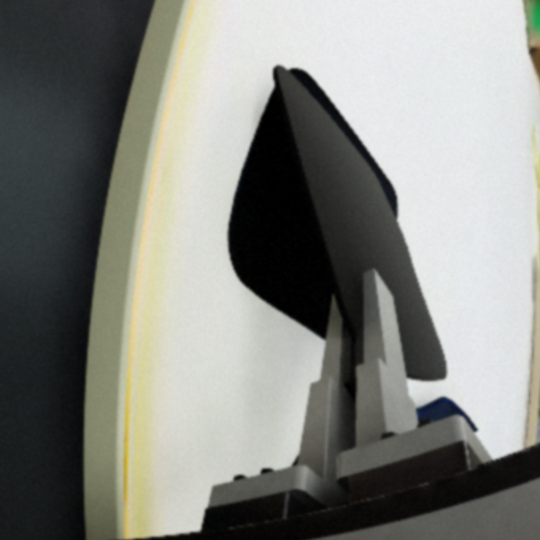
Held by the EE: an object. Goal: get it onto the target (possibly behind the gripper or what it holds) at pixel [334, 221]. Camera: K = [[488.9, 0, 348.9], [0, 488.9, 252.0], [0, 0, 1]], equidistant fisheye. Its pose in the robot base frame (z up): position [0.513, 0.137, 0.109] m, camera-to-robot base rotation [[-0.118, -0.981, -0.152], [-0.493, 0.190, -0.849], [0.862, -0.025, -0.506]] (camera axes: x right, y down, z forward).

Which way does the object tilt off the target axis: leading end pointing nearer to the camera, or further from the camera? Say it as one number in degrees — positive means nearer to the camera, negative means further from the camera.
13

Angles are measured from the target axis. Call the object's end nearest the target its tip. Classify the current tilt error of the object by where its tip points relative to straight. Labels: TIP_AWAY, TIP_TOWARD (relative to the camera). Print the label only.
TIP_TOWARD

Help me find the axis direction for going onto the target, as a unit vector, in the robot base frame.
[0.00, 0.00, -1.00]

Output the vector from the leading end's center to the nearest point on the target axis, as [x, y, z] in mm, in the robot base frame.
[3.2, -26.7, 0.0]

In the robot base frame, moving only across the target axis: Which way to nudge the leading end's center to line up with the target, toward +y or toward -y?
-y

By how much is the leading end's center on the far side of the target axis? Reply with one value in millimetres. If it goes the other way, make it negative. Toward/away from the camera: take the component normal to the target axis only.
-26.2

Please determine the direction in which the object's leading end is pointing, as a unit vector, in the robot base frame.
[-0.35, 0.26, -0.90]

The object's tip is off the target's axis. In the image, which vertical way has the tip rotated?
Down

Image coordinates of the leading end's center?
(368, 233)

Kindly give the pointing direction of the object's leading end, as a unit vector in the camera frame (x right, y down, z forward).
[-0.86, 0.42, 0.29]

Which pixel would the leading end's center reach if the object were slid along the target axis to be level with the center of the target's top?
(305, 236)
